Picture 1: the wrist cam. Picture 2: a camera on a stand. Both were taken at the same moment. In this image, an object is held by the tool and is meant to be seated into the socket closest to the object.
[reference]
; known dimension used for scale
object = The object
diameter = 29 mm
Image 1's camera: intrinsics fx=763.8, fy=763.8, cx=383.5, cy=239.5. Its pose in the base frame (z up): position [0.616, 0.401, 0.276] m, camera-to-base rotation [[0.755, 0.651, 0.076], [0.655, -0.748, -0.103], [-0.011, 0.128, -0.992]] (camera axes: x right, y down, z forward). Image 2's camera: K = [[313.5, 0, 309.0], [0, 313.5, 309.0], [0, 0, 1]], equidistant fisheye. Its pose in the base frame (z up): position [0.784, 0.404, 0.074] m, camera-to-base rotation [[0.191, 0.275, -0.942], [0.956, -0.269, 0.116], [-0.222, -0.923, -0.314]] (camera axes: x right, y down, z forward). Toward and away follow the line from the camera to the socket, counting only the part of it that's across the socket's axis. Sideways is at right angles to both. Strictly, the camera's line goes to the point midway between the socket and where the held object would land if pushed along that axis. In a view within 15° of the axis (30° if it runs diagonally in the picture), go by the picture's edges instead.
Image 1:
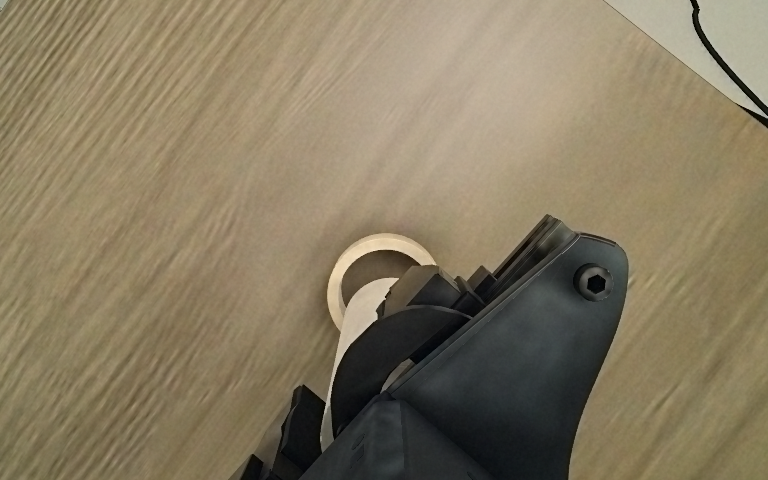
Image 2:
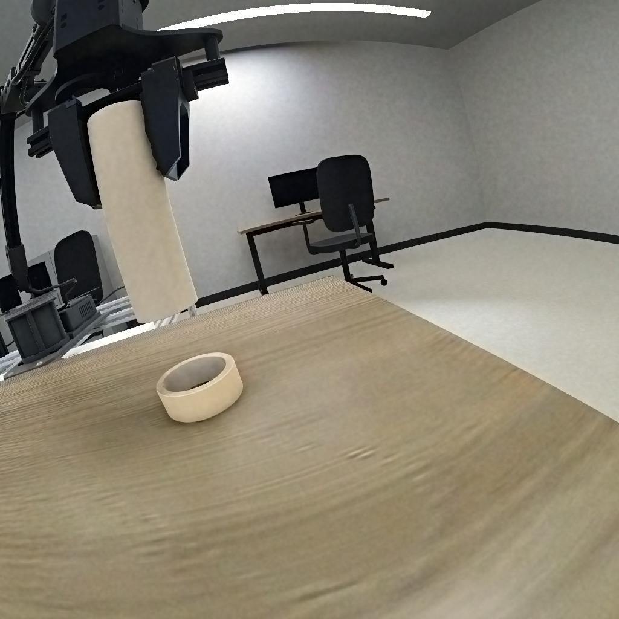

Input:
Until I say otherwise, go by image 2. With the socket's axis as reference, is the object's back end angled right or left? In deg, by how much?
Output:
0 degrees
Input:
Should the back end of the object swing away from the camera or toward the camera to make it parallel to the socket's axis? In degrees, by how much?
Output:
away, 1 degree
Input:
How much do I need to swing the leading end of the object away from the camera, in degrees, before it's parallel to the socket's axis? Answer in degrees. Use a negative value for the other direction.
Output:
-1
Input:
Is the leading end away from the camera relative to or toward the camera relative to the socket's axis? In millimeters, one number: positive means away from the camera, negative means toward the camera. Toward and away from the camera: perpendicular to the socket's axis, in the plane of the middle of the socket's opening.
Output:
-2.6
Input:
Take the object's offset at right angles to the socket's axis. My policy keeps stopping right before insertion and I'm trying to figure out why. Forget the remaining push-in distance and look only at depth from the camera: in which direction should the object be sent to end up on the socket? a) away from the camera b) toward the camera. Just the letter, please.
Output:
a
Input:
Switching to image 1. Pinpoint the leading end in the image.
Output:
(391, 324)
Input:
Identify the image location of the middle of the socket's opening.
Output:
(385, 296)
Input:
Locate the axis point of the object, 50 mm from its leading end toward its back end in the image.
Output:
(393, 374)
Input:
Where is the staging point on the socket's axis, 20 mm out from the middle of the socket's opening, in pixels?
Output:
(384, 308)
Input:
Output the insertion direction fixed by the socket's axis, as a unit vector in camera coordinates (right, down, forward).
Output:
[0.01, -0.13, 0.99]
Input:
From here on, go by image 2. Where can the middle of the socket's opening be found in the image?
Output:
(194, 372)
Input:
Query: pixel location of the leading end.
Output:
(167, 310)
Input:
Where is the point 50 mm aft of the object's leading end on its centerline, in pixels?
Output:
(134, 199)
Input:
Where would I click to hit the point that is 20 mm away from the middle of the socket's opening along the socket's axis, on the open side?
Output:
(179, 334)
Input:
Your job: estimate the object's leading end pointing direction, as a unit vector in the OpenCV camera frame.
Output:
[0.22, 0.92, 0.33]
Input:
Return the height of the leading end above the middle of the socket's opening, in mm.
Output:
33.1 mm
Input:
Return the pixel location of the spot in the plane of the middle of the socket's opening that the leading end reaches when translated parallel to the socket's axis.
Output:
(192, 375)
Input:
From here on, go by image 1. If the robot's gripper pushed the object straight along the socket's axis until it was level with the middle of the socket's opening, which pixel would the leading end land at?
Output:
(391, 301)
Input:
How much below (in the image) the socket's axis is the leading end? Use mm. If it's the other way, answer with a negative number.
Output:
2.0
